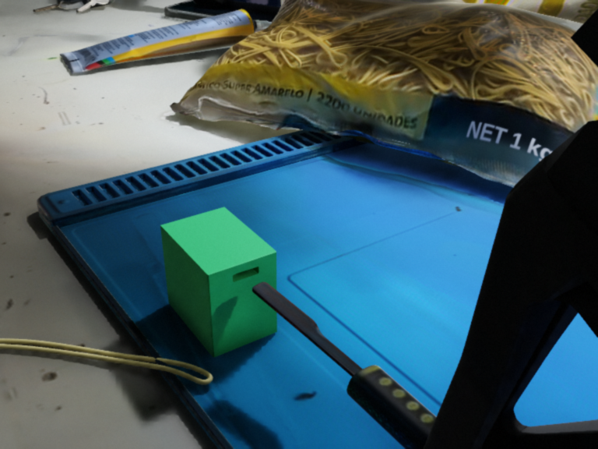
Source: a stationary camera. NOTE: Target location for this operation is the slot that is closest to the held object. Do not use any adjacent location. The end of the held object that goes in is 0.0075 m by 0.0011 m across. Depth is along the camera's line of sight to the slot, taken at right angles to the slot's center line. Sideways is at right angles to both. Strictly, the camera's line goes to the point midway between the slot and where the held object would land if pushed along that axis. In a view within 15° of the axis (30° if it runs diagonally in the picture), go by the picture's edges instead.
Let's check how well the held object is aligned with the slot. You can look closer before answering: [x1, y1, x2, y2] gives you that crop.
[190, 200, 320, 330]
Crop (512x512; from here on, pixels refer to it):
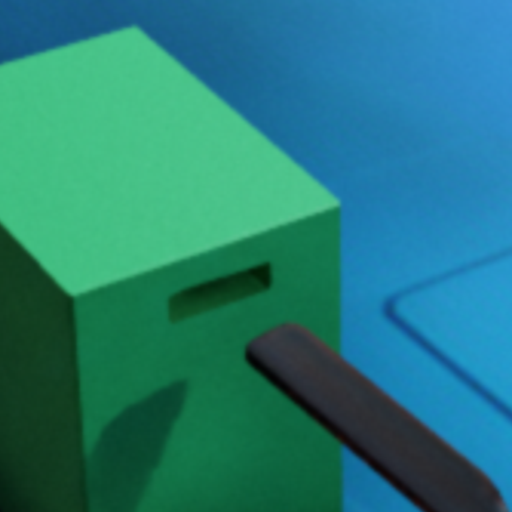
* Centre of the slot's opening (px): [220, 291]
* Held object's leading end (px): [264, 332]
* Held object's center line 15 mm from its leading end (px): [390, 446]
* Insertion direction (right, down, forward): [-0.55, -0.42, 0.72]
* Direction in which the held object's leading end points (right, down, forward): [-0.64, -0.49, 0.59]
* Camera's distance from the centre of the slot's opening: 20.3 cm
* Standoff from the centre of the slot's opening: 7.0 mm
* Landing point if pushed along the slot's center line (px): [218, 288]
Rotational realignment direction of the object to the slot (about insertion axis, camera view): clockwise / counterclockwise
counterclockwise
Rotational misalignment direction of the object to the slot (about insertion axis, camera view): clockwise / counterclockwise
clockwise
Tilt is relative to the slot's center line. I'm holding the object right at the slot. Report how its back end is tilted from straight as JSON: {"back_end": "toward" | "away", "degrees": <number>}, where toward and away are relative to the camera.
{"back_end": "away", "degrees": 10}
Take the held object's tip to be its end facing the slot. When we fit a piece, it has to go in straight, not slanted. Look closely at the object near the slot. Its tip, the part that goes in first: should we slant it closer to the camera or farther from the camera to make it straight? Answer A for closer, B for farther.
B
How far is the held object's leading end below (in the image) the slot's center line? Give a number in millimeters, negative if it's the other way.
-0.1
